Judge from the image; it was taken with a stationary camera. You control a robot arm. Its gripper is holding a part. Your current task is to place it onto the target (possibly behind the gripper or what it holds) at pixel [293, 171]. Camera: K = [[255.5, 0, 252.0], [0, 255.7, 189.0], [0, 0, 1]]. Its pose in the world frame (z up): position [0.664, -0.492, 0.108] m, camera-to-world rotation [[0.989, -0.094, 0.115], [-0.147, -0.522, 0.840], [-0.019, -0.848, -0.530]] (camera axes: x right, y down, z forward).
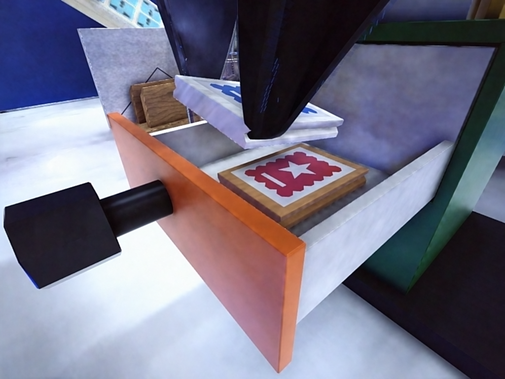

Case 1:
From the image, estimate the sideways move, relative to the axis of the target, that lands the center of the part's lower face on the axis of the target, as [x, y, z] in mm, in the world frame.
[11.0, -1.9, 0.0]
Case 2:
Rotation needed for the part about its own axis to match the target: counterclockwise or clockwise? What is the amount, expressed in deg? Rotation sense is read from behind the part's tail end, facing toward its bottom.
6 degrees clockwise
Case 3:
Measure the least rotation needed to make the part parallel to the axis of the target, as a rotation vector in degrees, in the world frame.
[-3, -17, 0]
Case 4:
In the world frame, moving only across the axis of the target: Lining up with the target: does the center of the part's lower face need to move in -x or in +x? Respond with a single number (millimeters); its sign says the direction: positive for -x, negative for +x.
-11.0
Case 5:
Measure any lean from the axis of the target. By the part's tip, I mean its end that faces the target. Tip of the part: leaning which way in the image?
Left
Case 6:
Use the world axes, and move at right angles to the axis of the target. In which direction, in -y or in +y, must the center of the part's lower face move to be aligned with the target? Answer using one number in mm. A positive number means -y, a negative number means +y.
1.9
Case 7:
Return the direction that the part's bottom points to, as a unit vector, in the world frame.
[-0.28, 0.05, -0.96]
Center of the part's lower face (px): [260, 118]
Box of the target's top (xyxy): [216, 142, 371, 217]
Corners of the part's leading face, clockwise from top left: [172, 96], [269, 101], [336, 137], [244, 150]
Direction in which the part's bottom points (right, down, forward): [-0.27, 0.81, 0.52]
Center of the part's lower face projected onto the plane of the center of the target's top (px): [260, 171]
